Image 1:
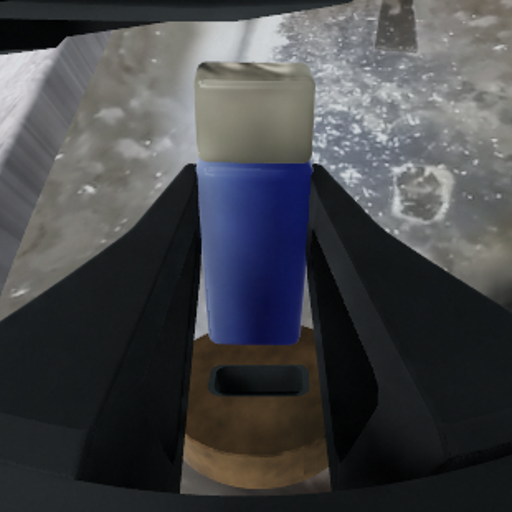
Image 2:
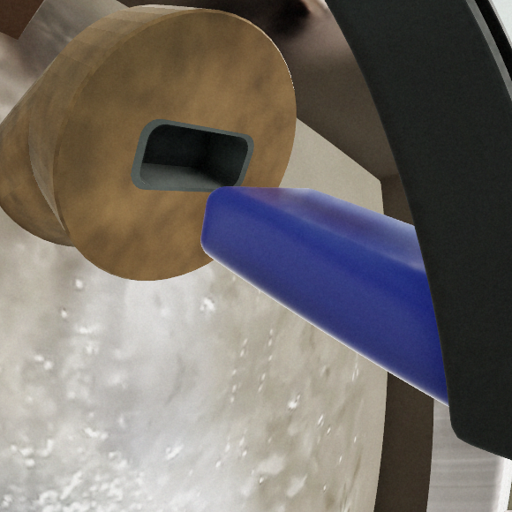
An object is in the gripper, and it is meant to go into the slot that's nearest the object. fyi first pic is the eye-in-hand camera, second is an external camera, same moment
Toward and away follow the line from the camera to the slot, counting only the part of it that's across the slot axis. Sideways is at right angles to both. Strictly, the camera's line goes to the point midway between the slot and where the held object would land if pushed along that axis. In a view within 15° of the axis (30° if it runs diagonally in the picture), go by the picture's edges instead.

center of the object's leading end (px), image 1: [254, 334]
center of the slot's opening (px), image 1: [258, 380]
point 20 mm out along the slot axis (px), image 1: [254, 334]
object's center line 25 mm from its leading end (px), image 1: [255, 273]
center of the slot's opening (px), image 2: [198, 160]
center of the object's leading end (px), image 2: [255, 215]
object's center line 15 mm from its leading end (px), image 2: [325, 249]
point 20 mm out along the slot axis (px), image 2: [272, 206]
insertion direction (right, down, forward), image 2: [-0.59, -0.39, 0.71]
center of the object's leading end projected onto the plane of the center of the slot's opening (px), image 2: [195, 174]
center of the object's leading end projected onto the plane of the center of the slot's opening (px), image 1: [258, 373]

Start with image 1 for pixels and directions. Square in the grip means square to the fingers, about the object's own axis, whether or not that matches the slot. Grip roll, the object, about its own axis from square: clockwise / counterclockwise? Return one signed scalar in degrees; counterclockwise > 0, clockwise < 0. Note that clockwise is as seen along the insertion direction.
-1.7

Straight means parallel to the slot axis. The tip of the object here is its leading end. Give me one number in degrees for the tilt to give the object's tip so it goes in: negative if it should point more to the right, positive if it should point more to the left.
-4.1°

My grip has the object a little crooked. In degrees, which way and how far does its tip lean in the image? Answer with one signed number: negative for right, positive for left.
4.1°

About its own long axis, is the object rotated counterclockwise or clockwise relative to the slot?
counterclockwise

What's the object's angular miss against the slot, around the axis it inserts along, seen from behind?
2.8 degrees counterclockwise

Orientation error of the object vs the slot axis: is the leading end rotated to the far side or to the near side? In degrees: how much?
9.0° to the far side

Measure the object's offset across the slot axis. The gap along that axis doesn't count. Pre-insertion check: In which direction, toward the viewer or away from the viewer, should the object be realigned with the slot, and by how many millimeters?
Toward the viewer, 3.1 mm

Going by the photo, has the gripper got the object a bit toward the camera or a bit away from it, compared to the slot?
A bit away from the camera, 3.1 mm.

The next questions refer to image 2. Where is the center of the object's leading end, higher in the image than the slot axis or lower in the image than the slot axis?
lower
